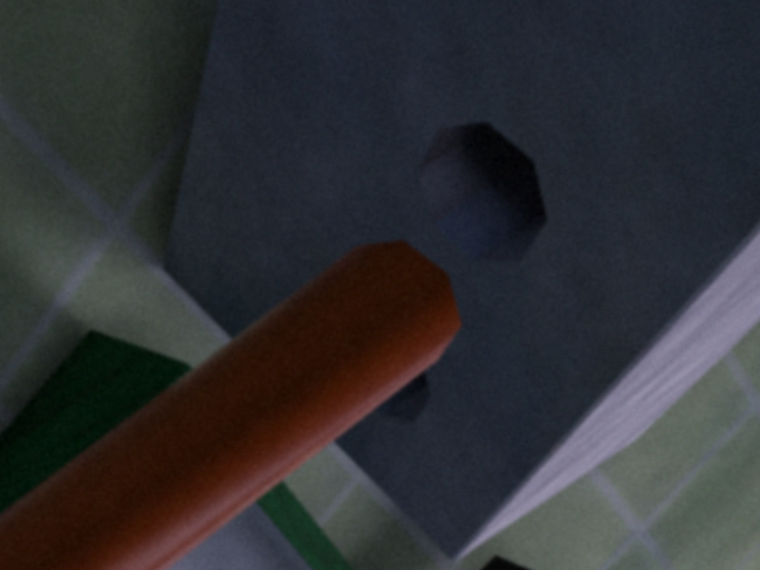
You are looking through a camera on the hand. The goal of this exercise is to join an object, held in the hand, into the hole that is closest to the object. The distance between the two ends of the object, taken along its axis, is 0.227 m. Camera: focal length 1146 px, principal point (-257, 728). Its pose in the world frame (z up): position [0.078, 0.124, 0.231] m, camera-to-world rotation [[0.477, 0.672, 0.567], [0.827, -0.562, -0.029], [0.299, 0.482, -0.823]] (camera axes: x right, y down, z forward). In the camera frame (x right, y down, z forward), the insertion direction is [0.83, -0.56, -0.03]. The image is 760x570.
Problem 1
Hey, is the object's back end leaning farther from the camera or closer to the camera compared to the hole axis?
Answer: Closer
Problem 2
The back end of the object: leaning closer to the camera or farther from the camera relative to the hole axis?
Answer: Closer
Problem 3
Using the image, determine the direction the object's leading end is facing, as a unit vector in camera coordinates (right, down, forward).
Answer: [0.79, -0.60, 0.10]
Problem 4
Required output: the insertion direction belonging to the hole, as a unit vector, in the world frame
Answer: [0.00, 1.00, 0.00]
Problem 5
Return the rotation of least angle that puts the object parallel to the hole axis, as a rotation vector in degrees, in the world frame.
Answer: [8, 0, 2]
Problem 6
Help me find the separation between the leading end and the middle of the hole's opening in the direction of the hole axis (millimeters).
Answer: 20.6
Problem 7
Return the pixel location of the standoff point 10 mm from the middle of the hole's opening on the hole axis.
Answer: (414, 239)
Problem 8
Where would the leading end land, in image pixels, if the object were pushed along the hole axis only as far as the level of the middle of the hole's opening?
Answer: (540, 205)
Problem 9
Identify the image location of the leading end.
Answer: (398, 301)
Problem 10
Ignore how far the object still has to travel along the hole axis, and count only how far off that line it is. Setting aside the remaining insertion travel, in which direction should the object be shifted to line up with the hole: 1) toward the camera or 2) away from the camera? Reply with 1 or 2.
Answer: 2
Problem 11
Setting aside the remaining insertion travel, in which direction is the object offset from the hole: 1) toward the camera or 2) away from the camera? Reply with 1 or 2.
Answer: 1
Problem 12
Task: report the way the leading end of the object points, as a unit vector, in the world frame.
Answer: [0.03, 0.99, -0.14]
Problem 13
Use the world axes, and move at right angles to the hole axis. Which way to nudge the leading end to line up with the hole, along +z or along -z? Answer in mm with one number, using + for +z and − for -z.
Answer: -8.9
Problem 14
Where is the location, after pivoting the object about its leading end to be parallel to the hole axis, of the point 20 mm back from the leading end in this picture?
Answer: (262, 394)
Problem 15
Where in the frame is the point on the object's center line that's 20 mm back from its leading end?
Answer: (277, 394)
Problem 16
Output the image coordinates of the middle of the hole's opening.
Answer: (479, 194)
